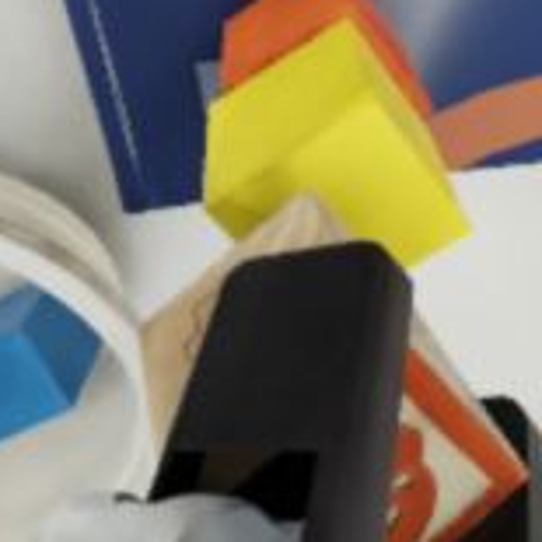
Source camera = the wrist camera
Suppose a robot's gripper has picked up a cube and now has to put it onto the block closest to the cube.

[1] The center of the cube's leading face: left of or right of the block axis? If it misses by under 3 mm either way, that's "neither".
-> left

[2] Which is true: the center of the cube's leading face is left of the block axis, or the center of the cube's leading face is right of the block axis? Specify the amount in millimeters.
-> left, 10.2 mm

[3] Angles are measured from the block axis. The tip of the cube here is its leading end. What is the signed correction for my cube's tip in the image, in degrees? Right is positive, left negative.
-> 14°

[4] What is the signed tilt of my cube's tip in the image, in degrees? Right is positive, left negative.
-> -14°

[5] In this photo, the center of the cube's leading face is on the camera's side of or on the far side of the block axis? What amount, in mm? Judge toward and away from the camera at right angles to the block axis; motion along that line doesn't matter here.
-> far side, 7.3 mm

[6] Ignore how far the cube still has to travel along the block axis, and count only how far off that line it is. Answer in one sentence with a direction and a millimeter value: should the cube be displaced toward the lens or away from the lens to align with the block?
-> It should be displaced 7.3 mm toward the lens.

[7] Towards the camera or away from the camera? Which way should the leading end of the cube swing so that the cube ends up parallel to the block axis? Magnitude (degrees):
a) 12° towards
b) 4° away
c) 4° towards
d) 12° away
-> c

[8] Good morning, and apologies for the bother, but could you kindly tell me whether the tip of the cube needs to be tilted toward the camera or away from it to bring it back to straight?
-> Toward
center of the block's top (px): (342, 222)
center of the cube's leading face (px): (283, 315)
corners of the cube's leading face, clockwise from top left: (130, 329), (306, 182), (414, 303), (262, 435)
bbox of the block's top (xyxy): [198, 99, 476, 328]
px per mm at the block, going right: 6.7
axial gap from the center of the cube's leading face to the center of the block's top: 9.2 mm
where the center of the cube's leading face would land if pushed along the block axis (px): (280, 269)
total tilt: 14°
